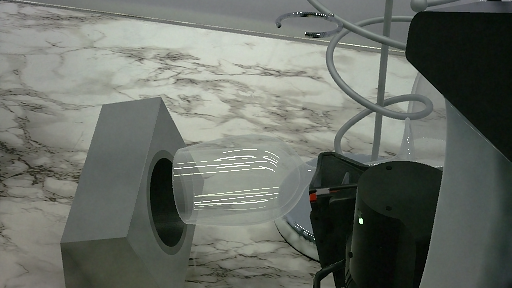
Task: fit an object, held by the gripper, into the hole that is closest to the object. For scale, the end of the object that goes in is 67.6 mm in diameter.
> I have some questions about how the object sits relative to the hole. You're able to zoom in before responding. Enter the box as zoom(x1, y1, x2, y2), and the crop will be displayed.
zoom(120, 68, 340, 288)
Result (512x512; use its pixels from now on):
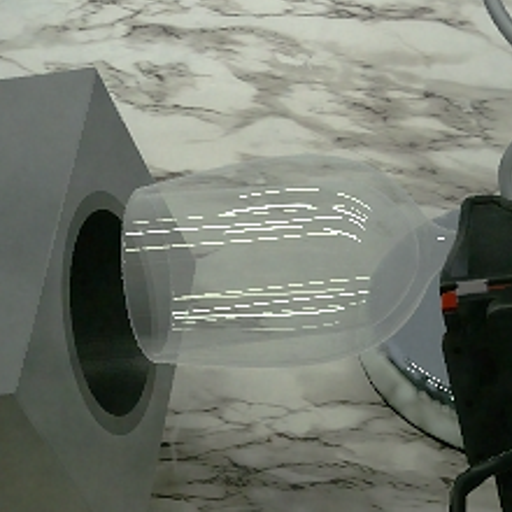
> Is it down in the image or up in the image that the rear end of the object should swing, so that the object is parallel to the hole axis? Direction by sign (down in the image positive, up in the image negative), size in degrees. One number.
0
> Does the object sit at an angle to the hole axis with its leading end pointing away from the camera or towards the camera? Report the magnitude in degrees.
5° towards
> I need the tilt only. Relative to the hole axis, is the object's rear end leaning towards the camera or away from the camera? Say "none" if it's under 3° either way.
Away
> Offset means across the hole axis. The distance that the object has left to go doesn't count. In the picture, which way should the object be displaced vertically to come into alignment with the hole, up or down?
Down
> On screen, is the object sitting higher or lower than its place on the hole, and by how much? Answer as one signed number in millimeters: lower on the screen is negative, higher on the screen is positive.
+11.3 mm
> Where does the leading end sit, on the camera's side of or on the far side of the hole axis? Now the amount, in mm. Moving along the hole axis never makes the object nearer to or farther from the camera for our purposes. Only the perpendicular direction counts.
1.4 mm to the far side
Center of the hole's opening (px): (112, 312)
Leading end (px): (147, 275)
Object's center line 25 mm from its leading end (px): (219, 268)
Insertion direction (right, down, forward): [-0.95, 0.11, 0.29]
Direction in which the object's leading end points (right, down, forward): [-0.97, 0.10, 0.20]
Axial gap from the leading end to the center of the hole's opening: 13.3 mm
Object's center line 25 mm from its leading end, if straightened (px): (216, 267)
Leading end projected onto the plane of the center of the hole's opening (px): (110, 278)
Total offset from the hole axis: 11.4 mm
